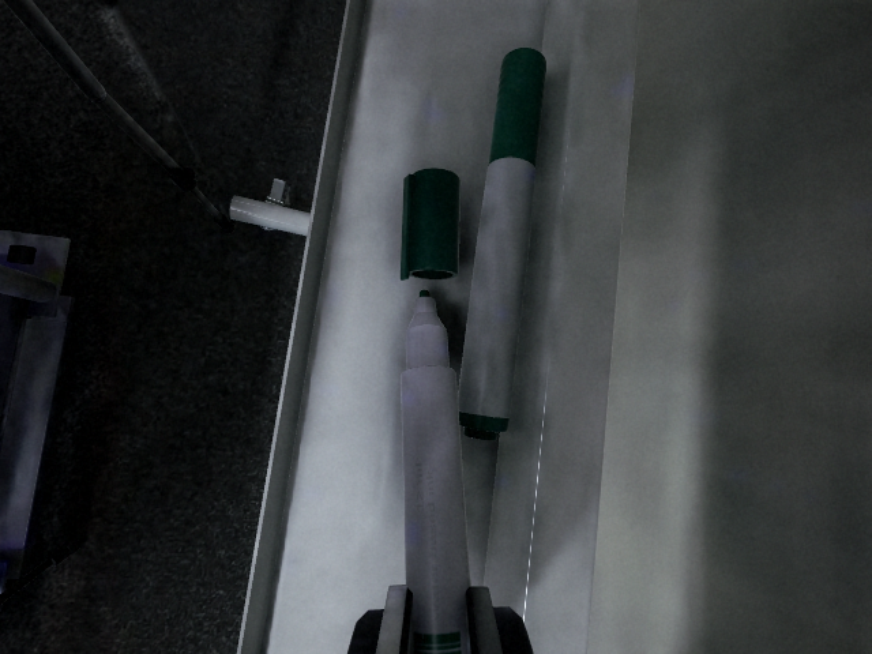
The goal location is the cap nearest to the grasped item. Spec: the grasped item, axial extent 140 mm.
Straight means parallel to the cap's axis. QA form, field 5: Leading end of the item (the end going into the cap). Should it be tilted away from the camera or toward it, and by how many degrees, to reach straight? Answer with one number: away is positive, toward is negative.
-19°
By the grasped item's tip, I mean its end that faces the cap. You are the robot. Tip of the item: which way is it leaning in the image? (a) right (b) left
b
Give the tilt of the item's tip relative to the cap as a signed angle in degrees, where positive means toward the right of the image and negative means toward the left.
-4°
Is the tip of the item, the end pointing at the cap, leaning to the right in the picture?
No
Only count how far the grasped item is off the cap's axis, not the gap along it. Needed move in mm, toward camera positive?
4 mm
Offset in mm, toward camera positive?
-4 mm
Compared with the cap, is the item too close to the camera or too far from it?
Too far
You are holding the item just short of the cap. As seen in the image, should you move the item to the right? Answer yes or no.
Yes
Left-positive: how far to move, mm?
-3 mm
